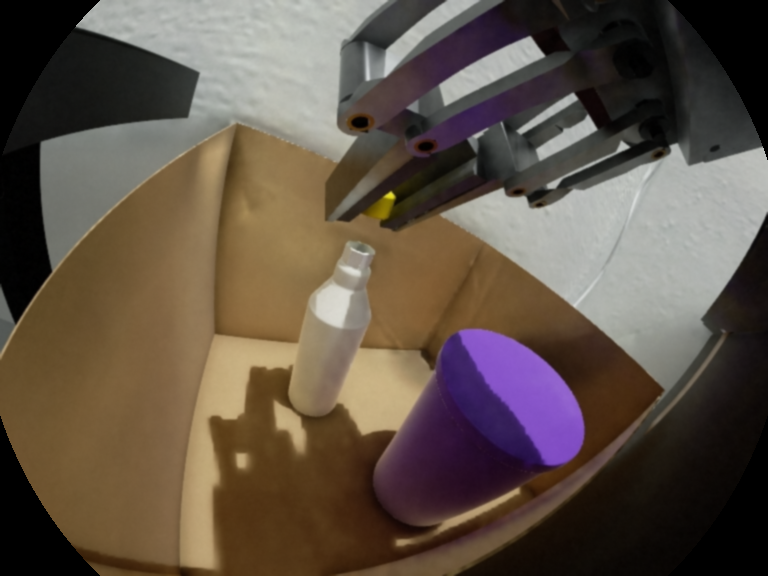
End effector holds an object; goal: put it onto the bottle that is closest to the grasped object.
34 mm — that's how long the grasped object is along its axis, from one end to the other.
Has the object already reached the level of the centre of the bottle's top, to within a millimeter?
No

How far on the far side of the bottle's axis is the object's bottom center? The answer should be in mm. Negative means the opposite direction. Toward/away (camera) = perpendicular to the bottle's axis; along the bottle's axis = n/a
3.7

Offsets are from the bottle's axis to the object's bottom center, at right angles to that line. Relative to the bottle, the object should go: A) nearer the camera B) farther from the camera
A

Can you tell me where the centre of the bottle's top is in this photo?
(360, 247)

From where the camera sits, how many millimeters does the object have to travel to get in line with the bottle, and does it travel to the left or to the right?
2.3 mm, to the right

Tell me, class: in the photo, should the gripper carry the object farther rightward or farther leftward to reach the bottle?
It should carry it farther rightward.

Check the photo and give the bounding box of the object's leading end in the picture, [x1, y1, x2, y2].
[348, 203, 388, 220]

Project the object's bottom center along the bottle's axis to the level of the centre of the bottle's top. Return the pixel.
(357, 243)

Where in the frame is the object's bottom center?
(368, 211)

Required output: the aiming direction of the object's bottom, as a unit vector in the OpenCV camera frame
[-0.35, 0.82, 0.46]

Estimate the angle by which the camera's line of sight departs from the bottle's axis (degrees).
69°
